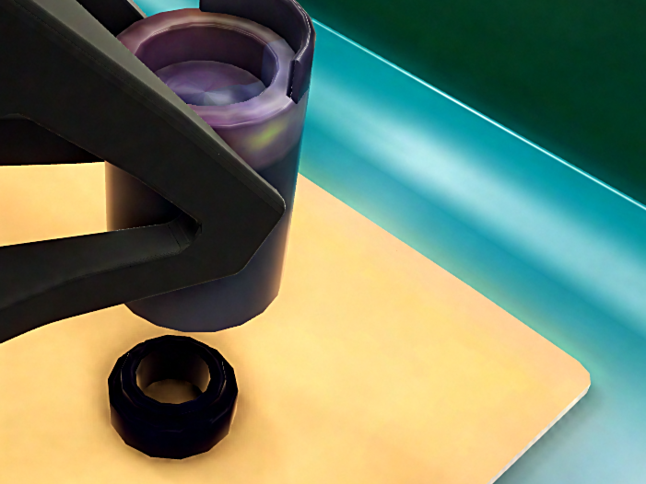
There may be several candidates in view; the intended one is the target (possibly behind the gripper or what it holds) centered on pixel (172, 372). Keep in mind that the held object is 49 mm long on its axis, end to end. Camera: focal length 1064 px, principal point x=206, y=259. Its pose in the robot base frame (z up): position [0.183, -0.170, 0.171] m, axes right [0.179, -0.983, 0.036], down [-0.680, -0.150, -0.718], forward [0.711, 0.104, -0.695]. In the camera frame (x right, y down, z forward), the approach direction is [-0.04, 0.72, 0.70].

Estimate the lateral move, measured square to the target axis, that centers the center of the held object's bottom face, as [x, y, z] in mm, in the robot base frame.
[-1.8, 3.3, 0.0]
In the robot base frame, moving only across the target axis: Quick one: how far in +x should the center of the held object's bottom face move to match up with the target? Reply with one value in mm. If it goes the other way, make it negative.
-1.8
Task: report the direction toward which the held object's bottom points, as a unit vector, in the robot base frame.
[0.01, 0.01, -1.00]
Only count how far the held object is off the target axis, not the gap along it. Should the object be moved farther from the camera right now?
No
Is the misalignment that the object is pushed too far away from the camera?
Yes
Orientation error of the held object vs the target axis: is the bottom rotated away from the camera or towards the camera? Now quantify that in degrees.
away, 1°
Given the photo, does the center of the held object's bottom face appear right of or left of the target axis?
right
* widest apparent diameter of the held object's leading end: 174 px
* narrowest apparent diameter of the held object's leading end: 124 px
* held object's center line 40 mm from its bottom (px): x=205, y=79
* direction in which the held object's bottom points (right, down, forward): [-0.04, 0.71, 0.71]
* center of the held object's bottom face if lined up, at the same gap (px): x=174, y=273
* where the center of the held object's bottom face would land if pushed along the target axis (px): x=191, y=368
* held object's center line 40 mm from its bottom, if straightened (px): x=203, y=76
